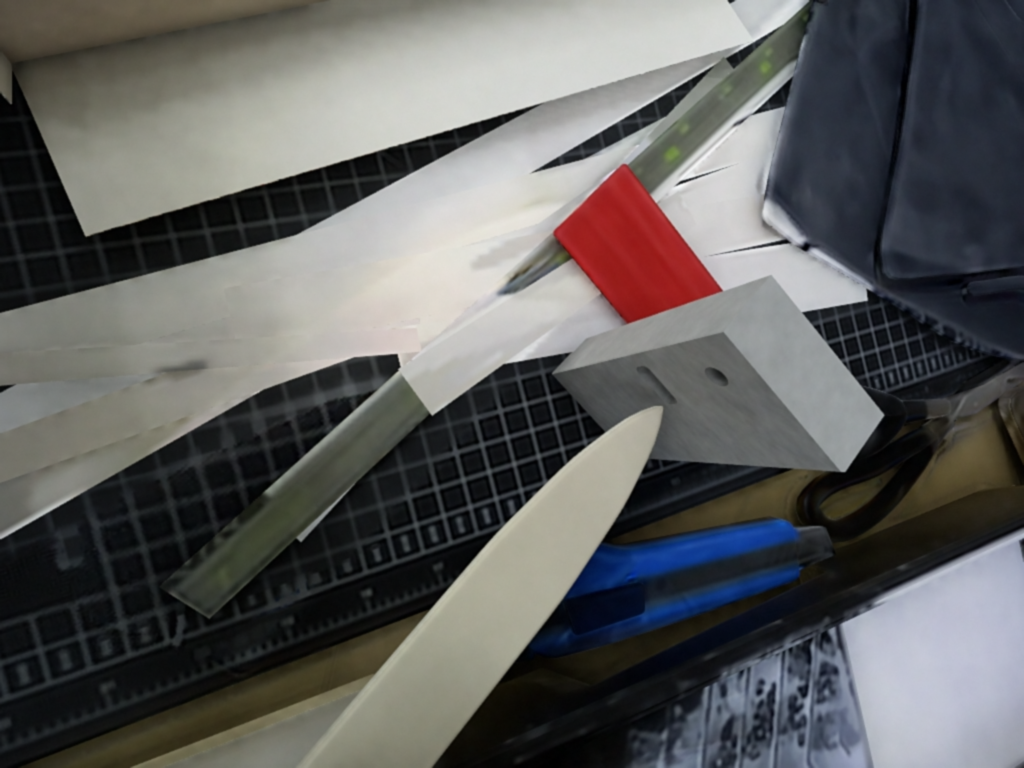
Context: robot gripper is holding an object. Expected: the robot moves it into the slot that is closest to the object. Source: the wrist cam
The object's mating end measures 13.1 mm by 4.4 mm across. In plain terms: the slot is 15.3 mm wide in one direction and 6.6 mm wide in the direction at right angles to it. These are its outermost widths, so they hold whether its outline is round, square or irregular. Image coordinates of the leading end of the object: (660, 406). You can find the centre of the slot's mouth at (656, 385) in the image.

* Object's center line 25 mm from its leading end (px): (609, 468)
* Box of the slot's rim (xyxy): [636, 366, 676, 404]
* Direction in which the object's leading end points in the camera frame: [0.65, -0.69, 0.31]
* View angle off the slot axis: 64.5 degrees
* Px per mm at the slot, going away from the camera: 1.5
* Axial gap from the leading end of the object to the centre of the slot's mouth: 2.9 mm
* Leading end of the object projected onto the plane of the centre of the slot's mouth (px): (666, 399)
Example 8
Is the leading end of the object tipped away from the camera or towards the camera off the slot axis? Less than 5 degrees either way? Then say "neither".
neither
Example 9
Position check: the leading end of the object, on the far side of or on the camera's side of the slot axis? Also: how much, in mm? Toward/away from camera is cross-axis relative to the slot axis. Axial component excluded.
3.5 mm to the far side
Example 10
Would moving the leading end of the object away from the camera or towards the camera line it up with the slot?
Towards
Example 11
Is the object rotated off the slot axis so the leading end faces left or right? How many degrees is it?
0.6 degrees left
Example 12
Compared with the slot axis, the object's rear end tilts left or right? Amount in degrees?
0.6 degrees right
